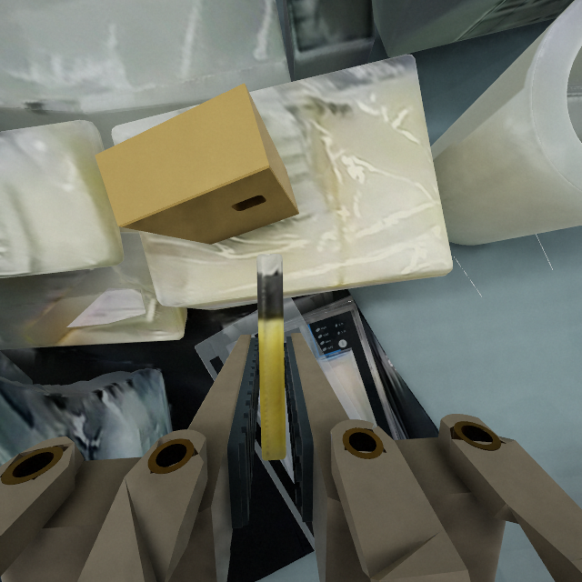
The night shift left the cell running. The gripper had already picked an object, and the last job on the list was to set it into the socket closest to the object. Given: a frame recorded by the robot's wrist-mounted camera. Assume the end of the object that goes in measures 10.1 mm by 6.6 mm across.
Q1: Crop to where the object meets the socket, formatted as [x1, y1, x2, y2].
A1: [110, 140, 320, 350]
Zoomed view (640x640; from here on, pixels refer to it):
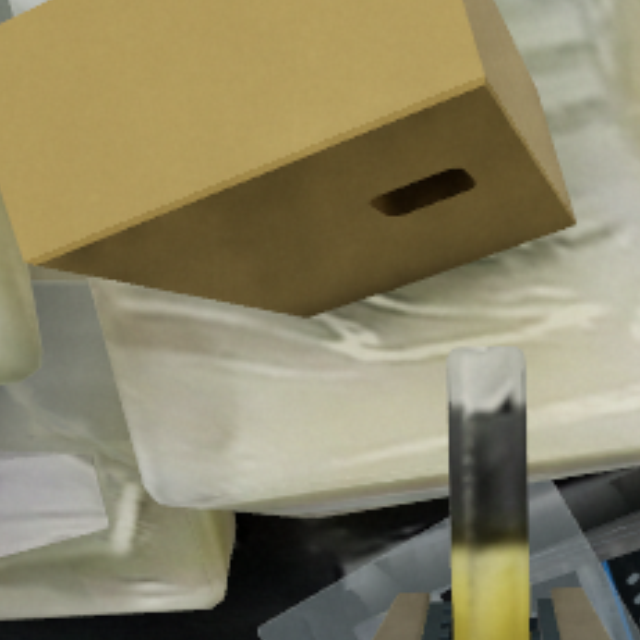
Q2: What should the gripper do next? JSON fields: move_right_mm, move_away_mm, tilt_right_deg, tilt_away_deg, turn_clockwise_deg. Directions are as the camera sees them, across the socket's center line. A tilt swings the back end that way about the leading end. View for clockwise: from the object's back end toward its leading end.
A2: {"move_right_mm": -1.9, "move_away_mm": 2.8, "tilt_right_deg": 16, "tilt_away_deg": -3, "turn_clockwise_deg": -14}
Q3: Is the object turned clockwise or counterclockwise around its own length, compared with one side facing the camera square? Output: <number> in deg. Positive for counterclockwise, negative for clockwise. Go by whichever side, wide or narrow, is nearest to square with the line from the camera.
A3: 1.2
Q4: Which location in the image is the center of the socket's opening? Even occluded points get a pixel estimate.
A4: (424, 193)
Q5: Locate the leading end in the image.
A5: (486, 347)
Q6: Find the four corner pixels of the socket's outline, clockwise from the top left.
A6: (363, 201), (459, 164), (480, 186), (392, 219)
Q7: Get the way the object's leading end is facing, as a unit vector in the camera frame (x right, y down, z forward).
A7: [-0.02, -1.00, -0.07]
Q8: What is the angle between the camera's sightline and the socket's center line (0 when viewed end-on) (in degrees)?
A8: 70.9
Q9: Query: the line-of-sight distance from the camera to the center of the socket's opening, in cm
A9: 10.6 cm
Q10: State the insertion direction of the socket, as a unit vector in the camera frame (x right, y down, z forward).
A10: [-0.29, -0.96, -0.04]
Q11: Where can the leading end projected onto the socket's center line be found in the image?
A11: (473, 354)
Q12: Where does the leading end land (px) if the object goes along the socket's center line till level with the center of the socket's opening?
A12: (435, 182)
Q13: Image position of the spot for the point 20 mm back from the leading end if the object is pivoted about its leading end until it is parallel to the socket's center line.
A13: (531, 496)
